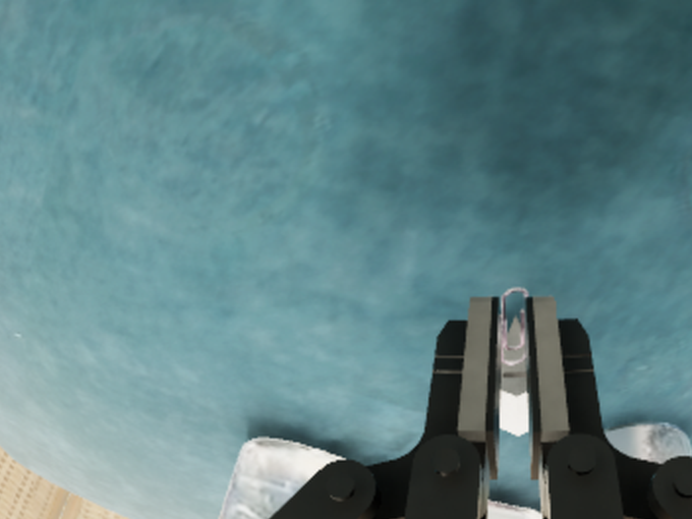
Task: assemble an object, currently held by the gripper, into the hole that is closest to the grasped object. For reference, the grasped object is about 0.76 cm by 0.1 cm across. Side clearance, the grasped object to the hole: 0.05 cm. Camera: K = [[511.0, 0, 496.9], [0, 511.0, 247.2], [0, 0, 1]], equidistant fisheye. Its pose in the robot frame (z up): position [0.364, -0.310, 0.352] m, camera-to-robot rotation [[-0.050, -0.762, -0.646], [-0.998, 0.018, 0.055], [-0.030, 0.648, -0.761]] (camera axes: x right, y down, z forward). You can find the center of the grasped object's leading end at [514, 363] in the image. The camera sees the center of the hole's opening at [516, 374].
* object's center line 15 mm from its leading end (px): [513, 327]
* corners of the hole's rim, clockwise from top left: [502, 372], [530, 371], [530, 377], [502, 377]
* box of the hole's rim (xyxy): [502, 371, 530, 377]
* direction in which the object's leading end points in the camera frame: [0.04, 0.76, 0.65]
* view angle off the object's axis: 36.3°
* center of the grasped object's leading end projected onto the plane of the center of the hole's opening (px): [515, 393]
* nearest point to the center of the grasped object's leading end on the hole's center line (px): [515, 344]
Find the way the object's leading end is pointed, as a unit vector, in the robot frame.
[-1.00, 0.01, -0.01]
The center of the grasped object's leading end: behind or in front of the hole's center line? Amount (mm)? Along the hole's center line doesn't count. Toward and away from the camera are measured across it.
in front, 6.7 mm
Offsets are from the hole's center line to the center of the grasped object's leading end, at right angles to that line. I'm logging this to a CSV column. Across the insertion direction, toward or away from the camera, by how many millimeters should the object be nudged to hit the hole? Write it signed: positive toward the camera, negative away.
-6.7
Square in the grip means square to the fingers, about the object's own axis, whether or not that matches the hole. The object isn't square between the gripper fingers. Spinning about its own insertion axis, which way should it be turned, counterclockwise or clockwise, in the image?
clockwise
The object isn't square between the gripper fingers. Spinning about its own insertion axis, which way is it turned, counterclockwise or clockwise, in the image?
counterclockwise
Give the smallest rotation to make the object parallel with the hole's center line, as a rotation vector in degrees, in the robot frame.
[0, 0, 1]
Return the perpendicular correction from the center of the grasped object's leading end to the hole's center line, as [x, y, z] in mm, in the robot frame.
[0.0, -0.3, -6.7]
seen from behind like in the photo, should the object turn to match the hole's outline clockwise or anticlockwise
clockwise
